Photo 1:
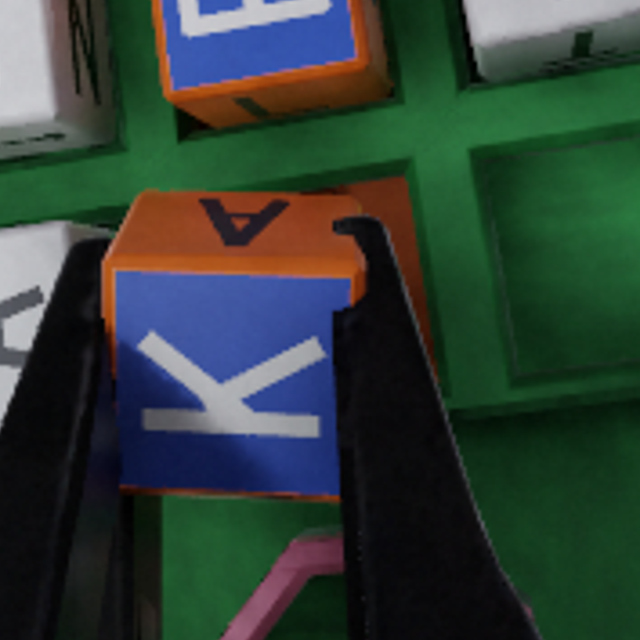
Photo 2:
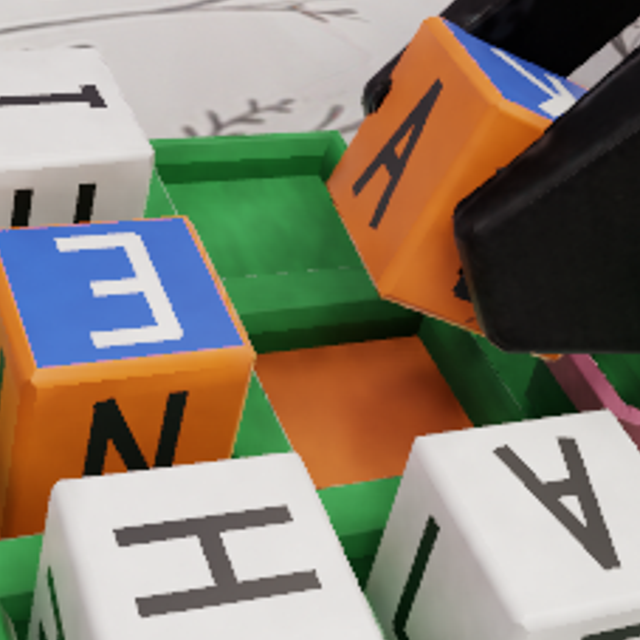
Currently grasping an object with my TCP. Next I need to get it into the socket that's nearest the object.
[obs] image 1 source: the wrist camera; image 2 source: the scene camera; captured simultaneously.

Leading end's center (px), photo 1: [246, 296]
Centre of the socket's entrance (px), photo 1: [314, 292]
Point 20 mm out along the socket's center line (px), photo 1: [278, 288]
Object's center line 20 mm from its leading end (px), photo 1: [231, 384]
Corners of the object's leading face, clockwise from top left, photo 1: [135, 186], [361, 192], [354, 403], [136, 395]
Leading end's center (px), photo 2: [435, 276]
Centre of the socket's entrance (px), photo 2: [378, 381]
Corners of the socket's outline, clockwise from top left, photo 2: [229, 315], [432, 294], [533, 451], [313, 486]
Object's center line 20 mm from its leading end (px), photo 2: [550, 93]
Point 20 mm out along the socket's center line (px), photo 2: [427, 221]
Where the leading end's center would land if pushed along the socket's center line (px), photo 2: [393, 407]
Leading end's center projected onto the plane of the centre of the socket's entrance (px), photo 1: [279, 298]
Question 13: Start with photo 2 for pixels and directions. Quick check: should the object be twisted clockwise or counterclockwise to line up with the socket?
counterclockwise
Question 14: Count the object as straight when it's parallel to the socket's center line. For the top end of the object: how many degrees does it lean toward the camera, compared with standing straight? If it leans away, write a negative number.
-17°
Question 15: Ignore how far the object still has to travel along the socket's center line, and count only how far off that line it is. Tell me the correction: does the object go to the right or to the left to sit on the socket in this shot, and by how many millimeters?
To the left, 2 millimeters
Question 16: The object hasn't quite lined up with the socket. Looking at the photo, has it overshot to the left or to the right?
It has overshot to the right.
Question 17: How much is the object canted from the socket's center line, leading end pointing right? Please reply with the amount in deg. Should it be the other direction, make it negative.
-14
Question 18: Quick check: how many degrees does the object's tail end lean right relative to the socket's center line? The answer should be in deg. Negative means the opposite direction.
14
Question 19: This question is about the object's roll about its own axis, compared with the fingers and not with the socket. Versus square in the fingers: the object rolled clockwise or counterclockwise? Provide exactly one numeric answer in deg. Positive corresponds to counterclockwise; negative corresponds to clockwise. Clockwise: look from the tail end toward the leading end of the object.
-6
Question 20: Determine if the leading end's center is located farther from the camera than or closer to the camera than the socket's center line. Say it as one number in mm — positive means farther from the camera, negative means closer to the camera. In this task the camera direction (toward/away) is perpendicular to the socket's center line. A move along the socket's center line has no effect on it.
-3
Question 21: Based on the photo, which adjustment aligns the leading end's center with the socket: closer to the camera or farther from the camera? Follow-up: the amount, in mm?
Farther, 3 mm
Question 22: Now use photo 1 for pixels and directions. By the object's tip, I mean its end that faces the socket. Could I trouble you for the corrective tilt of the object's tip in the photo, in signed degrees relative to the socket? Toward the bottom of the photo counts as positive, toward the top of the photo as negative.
+20°
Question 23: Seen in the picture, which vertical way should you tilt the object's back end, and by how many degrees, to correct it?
Up, 20°
